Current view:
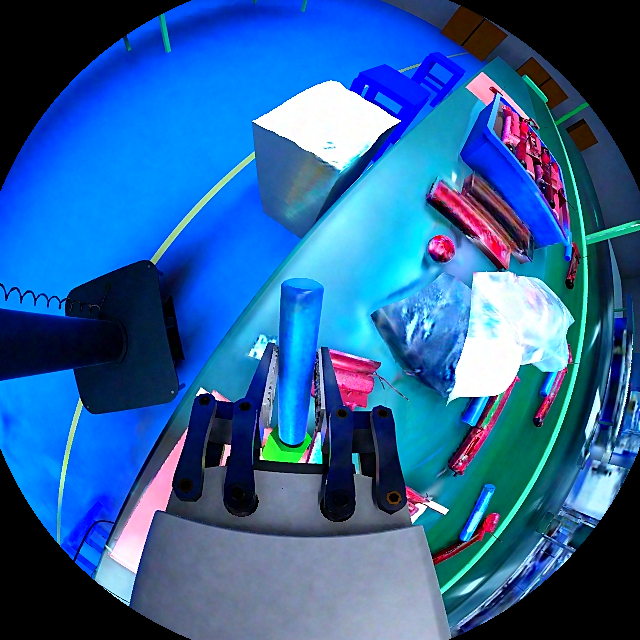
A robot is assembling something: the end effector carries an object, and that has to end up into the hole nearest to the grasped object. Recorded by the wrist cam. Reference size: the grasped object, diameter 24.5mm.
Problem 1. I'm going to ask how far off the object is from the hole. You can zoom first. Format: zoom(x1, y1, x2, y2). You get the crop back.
zoom(230, 350, 360, 480)
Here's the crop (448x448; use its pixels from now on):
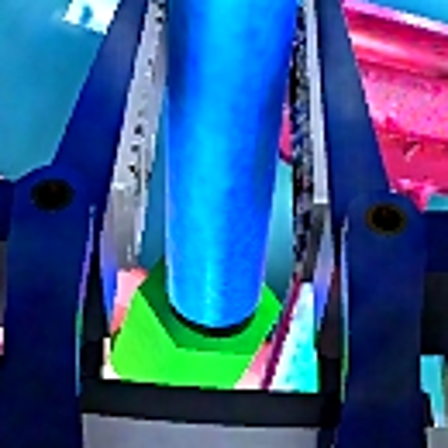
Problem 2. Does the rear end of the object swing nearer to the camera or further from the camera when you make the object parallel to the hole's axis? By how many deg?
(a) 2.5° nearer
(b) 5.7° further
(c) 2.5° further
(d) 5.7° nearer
b
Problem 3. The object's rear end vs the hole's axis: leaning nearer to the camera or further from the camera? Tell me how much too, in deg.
5.7° nearer
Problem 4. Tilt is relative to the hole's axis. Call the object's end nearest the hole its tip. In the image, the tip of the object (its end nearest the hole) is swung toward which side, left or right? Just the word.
right
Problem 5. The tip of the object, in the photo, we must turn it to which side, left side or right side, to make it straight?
left
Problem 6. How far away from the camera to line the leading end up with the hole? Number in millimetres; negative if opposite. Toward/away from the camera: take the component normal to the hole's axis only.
0.4
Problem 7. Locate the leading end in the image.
(214, 292)
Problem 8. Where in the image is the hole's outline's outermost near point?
(194, 332)
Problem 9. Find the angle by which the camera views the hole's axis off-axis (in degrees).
37.7
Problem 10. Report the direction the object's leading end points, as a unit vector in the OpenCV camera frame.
[-0.11, 0.88, 0.46]
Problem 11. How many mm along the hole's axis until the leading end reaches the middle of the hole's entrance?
3.7 mm
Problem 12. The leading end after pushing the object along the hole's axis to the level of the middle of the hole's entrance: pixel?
(210, 299)
